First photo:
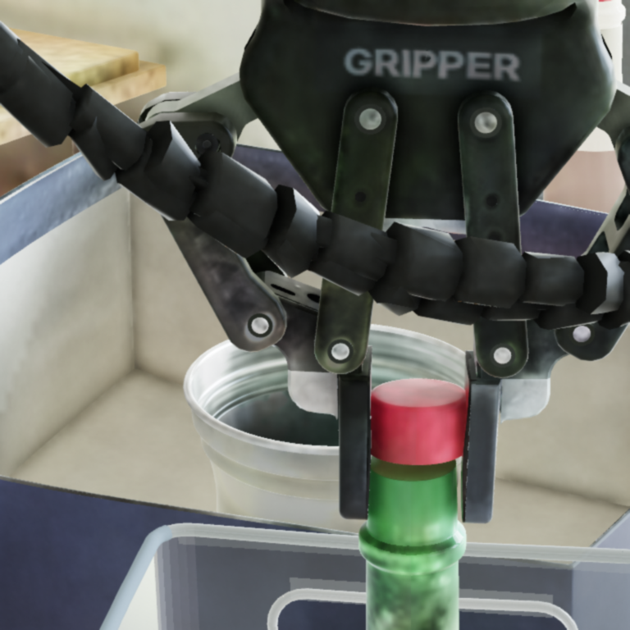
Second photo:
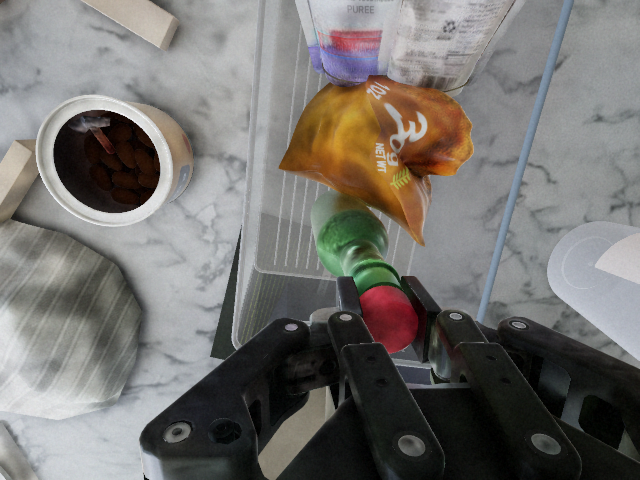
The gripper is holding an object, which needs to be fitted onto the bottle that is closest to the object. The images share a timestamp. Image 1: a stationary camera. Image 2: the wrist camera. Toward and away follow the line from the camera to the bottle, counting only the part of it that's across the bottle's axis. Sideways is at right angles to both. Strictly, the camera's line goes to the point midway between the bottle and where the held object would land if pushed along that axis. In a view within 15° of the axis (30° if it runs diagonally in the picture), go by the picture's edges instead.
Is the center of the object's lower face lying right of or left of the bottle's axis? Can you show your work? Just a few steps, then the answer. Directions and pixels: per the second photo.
Leading end at (381, 310), bottle at (383, 304)
Gap along the axis ≈ 3.2 mm
Pushed straight on, it lands at (380, 307)
Its miss has a component of 3.8 px left
Scale that way ≈ 2.35 px/mm
Offset = 3.8 / 2.35 = 1.6 mm
Final answer: left

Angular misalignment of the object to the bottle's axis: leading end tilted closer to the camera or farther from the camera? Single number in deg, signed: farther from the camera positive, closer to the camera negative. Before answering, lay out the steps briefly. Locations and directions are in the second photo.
Leading end at (381, 310)
10 mm back along its center line: (387, 324)
If it were straight, that would be at (387, 322)
The difference has a component of 1.5 px farther from the camera
At about 2.24 px/mm, that's 1.5 / 2.24 = 0.7 mm
Its rear end leans asin(0.7 / 10) = 4° that way, so its leading end points closer to the camera
Final answer: -4

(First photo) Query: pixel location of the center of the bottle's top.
(412, 462)

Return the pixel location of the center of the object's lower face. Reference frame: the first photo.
(417, 448)

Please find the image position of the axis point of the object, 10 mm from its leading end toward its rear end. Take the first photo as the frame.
(417, 408)

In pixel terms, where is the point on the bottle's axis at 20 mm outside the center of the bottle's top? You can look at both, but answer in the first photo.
(412, 385)

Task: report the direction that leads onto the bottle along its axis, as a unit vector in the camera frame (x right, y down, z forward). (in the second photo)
[-0.07, -0.28, 0.96]

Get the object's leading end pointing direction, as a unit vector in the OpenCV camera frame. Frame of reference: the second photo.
[-0.06, -0.35, 0.93]

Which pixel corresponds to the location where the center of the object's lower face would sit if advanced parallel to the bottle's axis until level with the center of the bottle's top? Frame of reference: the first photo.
(417, 460)
